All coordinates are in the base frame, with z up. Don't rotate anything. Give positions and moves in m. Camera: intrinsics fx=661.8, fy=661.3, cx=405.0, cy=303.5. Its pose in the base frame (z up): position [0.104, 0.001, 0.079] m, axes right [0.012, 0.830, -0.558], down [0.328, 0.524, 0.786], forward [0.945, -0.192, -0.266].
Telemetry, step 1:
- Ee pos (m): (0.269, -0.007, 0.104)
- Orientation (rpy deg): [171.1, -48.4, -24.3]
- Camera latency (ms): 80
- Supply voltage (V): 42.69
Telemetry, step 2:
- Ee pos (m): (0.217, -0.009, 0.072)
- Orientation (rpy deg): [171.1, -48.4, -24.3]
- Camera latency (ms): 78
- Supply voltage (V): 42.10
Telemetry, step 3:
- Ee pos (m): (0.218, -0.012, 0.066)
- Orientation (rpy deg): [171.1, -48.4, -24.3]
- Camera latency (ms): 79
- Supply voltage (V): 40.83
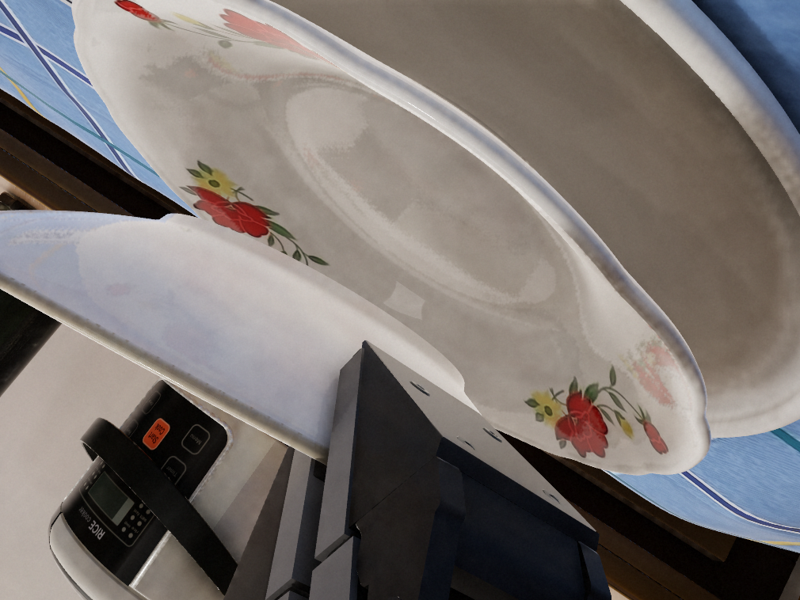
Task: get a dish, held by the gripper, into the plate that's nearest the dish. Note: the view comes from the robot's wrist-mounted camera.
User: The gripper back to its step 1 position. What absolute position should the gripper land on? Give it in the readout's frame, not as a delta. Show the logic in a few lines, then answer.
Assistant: Now at (0.218, -0.012, 0.066)
Move by (0.051, 0.005, 0.038)
x: 0.218 + 0.051 = 0.269
y: -0.012 + 0.005 = -0.007
z: 0.066 + 0.038 = 0.104
Answer: (0.269, -0.007, 0.104)
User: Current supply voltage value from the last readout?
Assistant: 40.83 V
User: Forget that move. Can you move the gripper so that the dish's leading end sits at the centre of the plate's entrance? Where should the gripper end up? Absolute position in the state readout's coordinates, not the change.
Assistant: (0.205, -0.001, 0.054)
